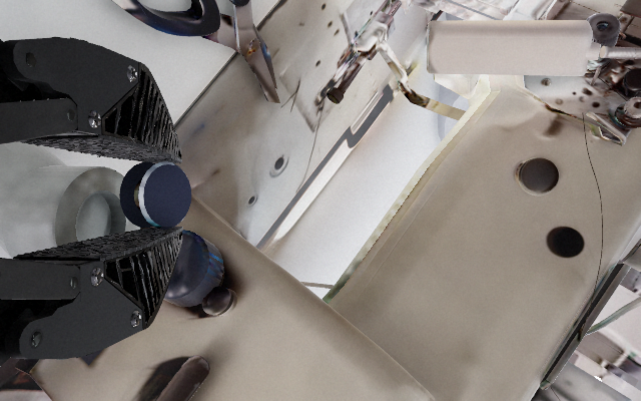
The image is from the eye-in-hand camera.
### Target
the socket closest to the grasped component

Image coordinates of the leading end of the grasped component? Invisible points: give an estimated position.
(145, 194)
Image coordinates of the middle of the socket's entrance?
(102, 224)
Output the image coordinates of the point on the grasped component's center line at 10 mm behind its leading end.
(163, 195)
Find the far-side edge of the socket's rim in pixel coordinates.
(126, 224)
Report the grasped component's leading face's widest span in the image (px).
66
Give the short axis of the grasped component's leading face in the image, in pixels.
53
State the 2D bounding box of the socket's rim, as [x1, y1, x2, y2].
[75, 190, 126, 257]
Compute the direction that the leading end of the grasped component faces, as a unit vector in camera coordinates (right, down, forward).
[-0.85, -0.03, 0.52]
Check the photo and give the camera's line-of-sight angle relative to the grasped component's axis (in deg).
39
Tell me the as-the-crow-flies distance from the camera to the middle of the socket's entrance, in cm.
21.7 cm
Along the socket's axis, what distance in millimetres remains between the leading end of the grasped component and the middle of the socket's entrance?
18.8 mm
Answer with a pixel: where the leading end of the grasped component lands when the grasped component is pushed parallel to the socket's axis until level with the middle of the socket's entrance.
(107, 193)
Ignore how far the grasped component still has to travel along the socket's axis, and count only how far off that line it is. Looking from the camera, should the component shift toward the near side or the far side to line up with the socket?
Near side
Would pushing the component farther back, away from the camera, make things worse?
Yes
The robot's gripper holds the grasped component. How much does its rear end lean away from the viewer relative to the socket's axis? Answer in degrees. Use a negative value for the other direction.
-11
